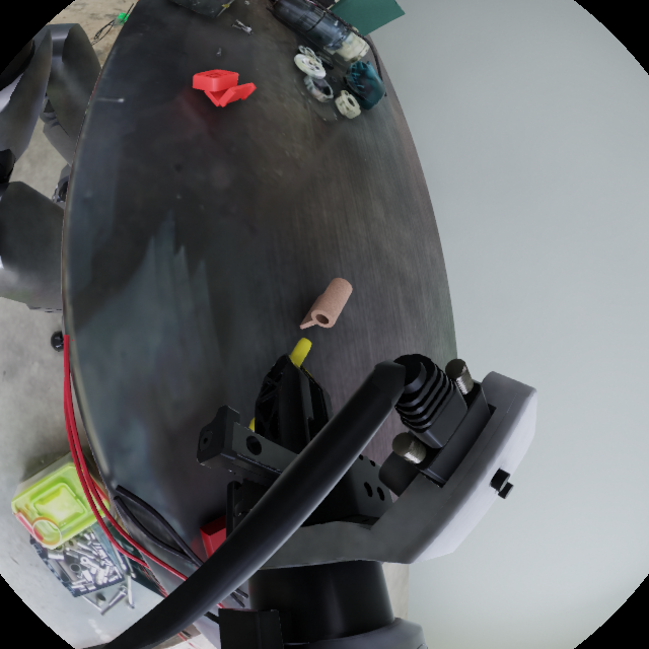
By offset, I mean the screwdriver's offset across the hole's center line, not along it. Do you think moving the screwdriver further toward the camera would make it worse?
Yes

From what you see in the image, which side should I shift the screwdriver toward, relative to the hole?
The right

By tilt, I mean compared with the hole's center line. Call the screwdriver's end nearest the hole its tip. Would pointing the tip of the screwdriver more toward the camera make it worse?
Yes
